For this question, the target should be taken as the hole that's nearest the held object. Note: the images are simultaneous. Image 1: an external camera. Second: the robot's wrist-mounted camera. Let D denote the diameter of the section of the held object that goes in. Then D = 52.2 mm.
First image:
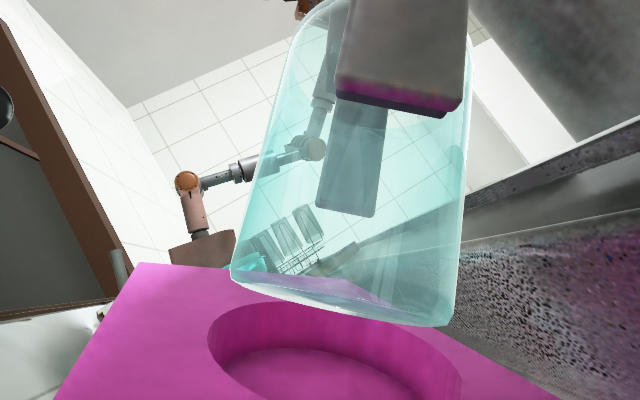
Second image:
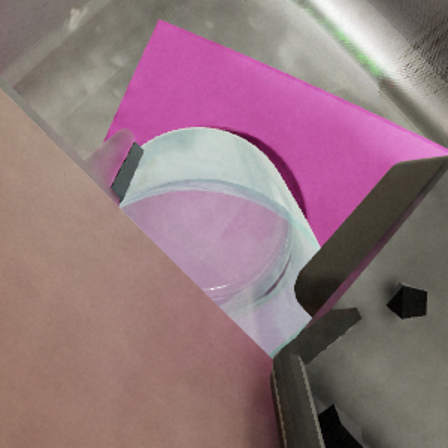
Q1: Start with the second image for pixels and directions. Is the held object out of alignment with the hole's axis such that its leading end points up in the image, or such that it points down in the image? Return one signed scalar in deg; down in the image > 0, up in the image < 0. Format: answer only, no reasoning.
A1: -16
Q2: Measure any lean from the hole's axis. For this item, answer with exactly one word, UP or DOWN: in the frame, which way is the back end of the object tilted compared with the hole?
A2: DOWN
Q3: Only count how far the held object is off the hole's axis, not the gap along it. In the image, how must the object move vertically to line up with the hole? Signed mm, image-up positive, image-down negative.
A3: -3 mm
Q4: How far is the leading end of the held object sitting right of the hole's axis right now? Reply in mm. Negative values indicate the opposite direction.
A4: -1
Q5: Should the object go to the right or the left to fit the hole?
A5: It should go to the right.
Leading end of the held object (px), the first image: (334, 306)
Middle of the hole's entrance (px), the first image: (332, 341)
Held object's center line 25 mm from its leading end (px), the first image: (351, 208)
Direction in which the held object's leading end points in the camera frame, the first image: [-0.20, 0.91, -0.37]
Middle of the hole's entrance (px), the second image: (207, 224)
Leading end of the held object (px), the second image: (198, 214)
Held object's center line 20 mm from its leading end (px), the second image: (197, 239)
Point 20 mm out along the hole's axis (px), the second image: (193, 228)
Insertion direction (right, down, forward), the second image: [0.14, -0.10, 0.98]
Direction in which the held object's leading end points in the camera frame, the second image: [-0.05, -0.38, 0.93]
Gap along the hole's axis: 9 mm
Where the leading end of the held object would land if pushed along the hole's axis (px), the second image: (204, 213)
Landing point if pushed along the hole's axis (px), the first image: (327, 345)
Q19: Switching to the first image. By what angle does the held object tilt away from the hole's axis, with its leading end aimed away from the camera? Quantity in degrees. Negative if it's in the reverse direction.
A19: -20
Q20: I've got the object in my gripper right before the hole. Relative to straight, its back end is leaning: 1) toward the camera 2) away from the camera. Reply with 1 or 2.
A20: 2
